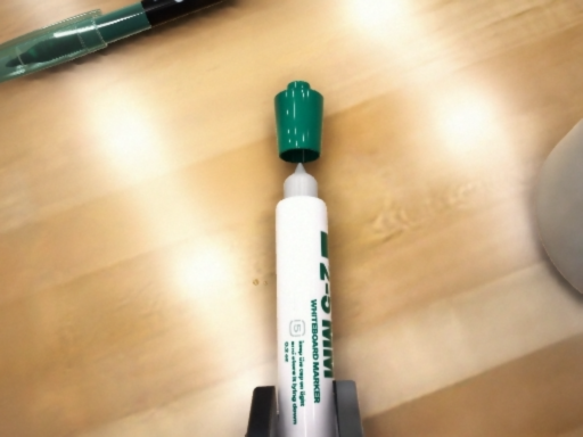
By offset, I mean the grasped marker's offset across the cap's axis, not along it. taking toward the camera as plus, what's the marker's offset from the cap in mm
-2 mm

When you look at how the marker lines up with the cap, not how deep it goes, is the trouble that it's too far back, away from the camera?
Yes

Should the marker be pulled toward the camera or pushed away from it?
pulled

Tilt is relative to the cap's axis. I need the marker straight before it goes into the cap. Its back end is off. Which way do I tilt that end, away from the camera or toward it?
Away from the camera.

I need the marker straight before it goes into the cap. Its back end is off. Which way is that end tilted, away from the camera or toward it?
Toward the camera.

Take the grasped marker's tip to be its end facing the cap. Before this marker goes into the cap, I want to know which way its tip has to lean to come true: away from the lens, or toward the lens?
Toward the lens
